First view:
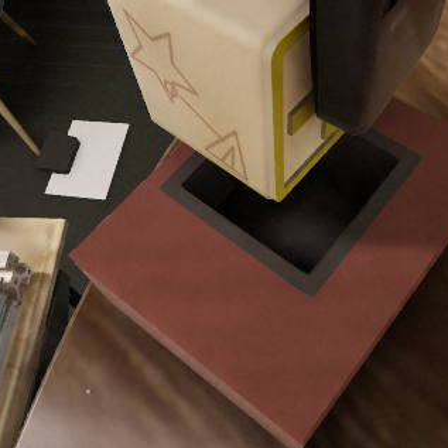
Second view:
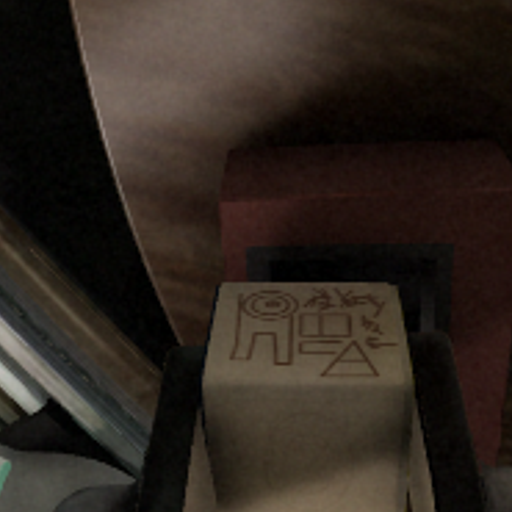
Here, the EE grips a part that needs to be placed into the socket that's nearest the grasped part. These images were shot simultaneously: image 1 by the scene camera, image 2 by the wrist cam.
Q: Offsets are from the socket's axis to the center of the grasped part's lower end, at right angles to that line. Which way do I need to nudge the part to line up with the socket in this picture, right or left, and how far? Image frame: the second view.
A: Right, 8 mm
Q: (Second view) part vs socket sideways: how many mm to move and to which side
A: 8 mm, right
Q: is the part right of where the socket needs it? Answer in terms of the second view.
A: no
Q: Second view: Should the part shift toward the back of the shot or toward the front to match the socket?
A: Toward the back
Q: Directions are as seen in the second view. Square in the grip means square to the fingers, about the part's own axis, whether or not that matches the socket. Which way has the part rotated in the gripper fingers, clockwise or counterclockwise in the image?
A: Clockwise
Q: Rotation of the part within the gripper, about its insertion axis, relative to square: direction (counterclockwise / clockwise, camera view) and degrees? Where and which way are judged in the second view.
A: clockwise, 2°
